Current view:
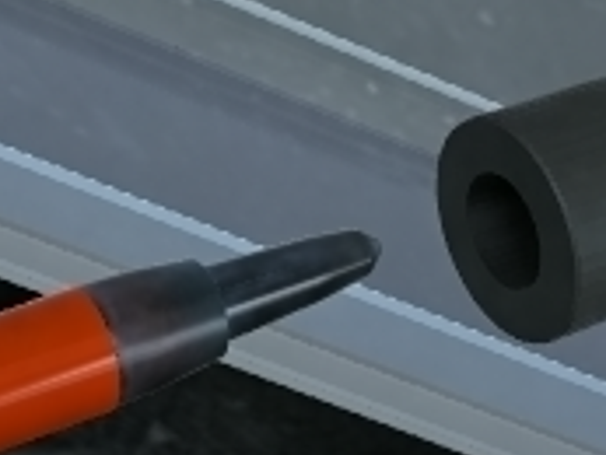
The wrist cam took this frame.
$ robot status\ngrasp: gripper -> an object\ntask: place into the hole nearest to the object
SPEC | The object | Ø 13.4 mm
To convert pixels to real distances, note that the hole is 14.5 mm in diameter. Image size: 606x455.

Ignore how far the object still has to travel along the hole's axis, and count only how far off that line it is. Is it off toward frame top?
Yes

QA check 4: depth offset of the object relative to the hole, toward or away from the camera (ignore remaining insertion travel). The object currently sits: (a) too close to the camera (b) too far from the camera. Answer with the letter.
a

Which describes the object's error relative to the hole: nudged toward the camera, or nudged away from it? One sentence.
It's nudged toward the camera.

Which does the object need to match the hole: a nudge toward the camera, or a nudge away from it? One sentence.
It needs a nudge away from the camera.
